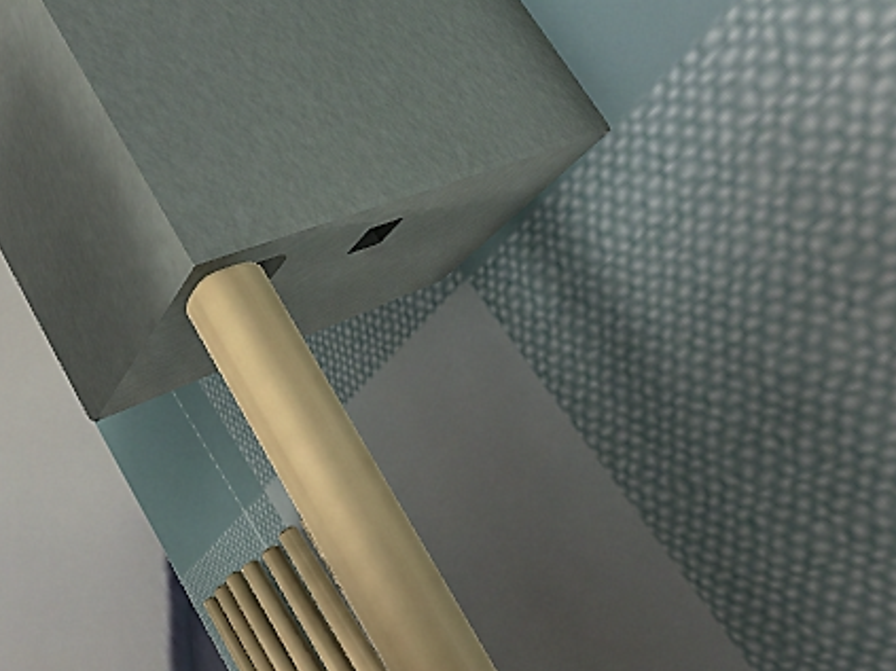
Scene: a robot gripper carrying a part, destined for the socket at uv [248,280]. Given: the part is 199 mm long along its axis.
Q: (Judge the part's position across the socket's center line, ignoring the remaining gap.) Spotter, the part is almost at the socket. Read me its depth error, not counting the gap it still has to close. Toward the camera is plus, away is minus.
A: +7.8 mm
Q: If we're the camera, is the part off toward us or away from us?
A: toward us
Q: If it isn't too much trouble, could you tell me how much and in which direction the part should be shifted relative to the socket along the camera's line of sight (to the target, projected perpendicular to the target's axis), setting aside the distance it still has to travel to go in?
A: 7.8 mm away from the camera
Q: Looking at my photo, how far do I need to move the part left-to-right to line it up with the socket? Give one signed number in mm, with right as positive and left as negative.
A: +2.1 mm
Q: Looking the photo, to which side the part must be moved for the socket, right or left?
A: Right
